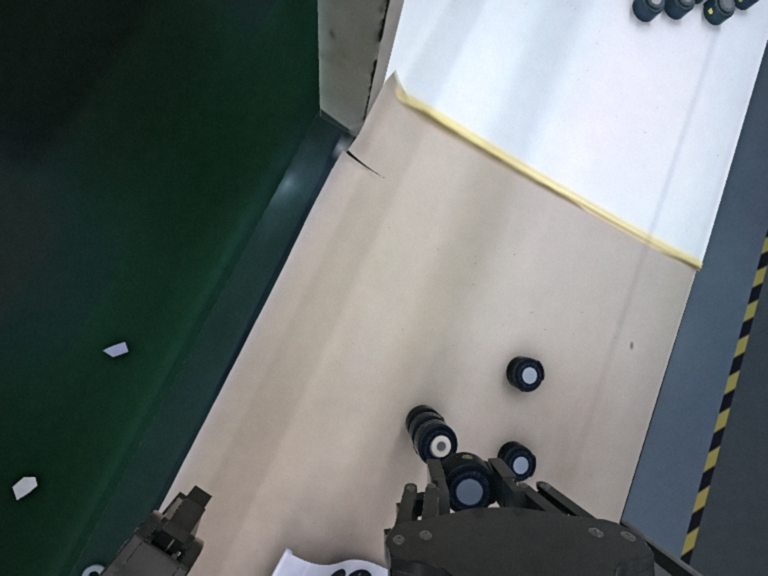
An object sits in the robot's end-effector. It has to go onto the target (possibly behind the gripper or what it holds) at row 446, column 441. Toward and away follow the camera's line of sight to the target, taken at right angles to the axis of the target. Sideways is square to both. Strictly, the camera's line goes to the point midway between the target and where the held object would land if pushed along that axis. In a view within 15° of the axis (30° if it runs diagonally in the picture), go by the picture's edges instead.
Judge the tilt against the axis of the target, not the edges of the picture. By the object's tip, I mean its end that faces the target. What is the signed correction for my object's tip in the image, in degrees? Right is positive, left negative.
-11.6°
